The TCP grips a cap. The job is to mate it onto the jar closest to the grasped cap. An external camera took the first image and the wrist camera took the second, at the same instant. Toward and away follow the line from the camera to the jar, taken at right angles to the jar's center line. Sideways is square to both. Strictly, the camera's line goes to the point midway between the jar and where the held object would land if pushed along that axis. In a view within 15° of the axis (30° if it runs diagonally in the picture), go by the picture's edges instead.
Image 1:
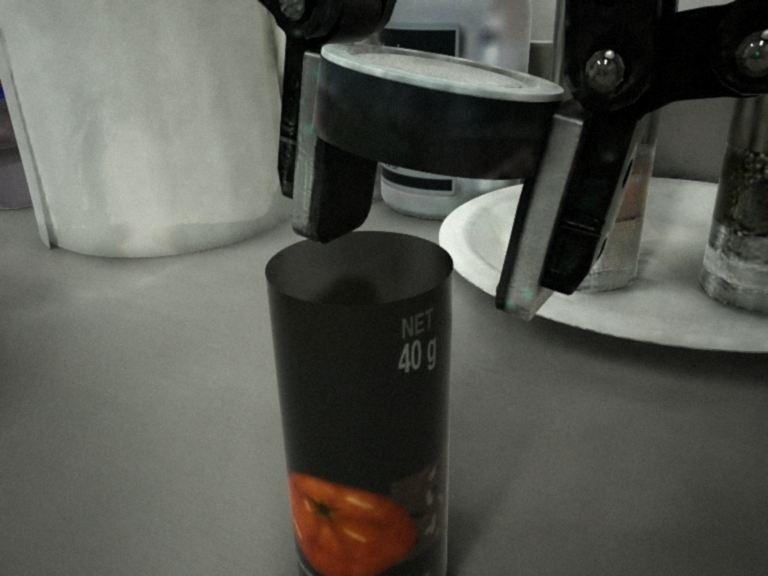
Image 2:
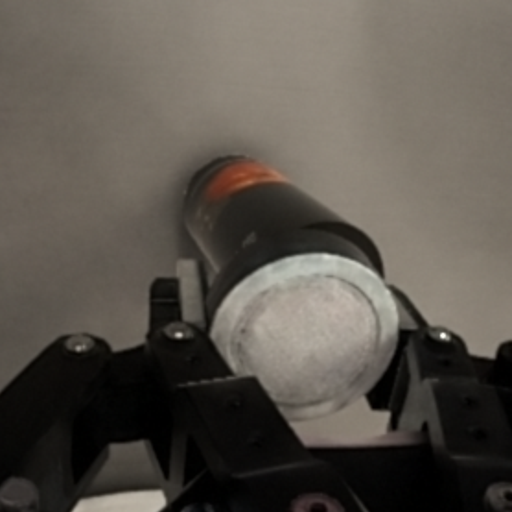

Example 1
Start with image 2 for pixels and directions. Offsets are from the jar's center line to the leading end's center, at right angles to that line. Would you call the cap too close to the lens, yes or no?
Yes

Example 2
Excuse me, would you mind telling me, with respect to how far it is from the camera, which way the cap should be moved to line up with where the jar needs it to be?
Farther from the camera

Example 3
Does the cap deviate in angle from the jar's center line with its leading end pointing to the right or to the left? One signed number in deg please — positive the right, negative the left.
10

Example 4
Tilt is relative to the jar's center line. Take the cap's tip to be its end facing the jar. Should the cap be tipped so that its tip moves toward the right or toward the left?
Its tip should move toward the left.

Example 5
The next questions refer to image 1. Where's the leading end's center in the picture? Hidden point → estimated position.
(428, 142)

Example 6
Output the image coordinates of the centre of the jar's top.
(359, 263)

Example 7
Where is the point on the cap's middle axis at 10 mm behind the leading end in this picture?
(439, 83)

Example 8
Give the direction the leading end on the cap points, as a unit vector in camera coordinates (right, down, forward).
[-0.16, 0.89, 0.42]

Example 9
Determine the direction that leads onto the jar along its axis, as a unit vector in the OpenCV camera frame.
[0.02, 0.90, 0.43]

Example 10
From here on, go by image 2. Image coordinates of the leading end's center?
(294, 314)

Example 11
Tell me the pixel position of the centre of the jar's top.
(320, 292)

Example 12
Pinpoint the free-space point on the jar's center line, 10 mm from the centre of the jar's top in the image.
(334, 307)

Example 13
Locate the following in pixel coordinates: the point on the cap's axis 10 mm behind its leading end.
(303, 338)

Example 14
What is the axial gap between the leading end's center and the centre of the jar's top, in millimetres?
29 mm

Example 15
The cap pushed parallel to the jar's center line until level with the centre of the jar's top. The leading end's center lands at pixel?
(254, 266)

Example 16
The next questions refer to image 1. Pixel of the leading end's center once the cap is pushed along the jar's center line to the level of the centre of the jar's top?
(427, 295)
